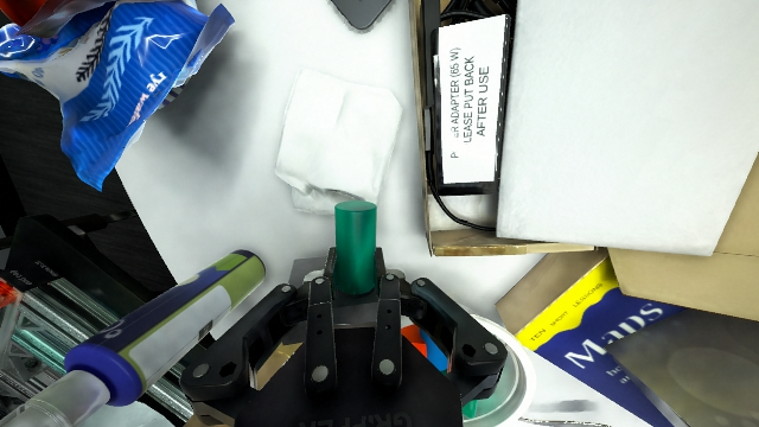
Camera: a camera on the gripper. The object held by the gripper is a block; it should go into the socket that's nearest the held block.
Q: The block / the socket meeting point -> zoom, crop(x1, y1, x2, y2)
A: crop(270, 180, 410, 320)
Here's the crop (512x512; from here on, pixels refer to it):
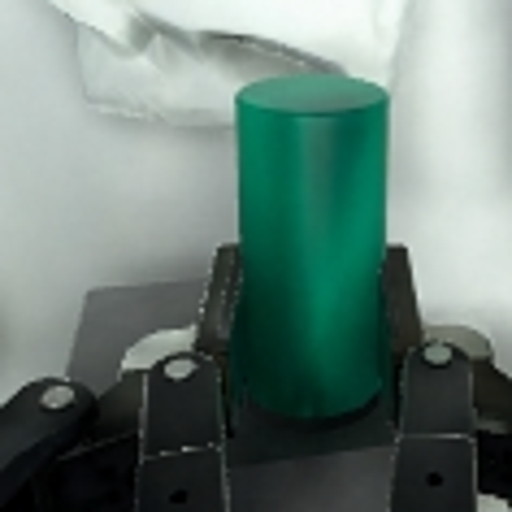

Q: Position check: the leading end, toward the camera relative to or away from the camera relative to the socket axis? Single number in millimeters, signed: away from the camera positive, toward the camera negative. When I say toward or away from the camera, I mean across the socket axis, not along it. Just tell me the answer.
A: 0.1

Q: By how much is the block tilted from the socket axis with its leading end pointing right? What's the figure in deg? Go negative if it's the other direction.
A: 0

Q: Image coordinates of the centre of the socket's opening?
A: [314, 386]

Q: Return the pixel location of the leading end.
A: [314, 376]

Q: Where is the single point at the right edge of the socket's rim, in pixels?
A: [385, 382]

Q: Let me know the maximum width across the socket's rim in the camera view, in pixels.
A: 144 px

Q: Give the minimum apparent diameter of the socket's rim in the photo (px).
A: 85 px

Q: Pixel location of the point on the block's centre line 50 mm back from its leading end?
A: [313, 167]

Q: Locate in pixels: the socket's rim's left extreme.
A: [241, 389]

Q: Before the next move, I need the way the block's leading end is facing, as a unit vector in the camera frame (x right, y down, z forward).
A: [-0.02, 0.96, 0.29]

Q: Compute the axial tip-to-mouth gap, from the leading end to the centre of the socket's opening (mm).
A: 2.4 mm

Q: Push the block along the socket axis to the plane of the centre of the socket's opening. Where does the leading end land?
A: [314, 385]

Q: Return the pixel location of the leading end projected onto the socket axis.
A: [313, 376]

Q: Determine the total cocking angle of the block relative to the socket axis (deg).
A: 0 degrees
